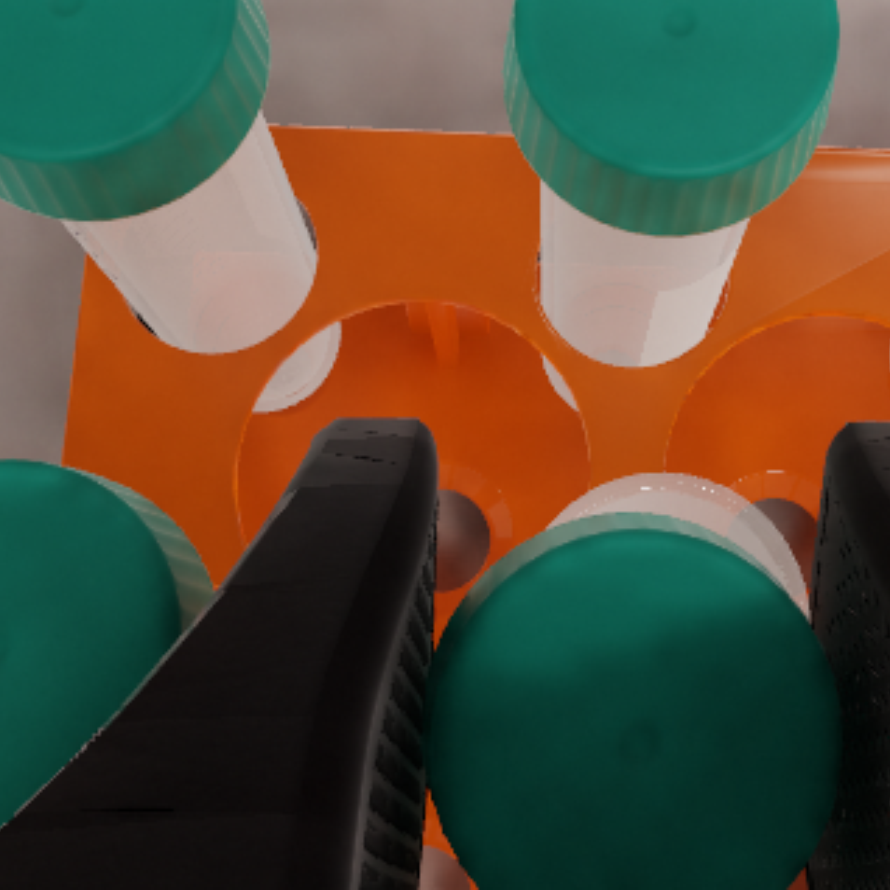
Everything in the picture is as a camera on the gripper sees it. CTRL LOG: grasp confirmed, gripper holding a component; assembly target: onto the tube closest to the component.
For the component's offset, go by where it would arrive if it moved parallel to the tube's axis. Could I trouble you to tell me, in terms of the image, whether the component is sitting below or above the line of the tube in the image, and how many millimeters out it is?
Below, 5 mm
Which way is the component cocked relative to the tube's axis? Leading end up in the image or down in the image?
Up
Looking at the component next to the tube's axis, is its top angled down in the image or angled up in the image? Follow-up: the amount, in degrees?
7° down
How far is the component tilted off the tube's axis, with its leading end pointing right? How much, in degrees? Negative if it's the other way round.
-1
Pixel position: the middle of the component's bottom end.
(626, 719)
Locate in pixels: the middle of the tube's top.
(661, 621)
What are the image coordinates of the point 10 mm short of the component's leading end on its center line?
(636, 739)
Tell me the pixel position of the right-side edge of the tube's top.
(811, 622)
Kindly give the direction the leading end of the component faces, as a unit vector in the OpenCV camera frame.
[-0.09, 0.20, 0.98]
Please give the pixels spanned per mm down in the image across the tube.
18.6
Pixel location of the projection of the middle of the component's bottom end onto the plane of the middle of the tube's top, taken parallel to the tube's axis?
(623, 722)
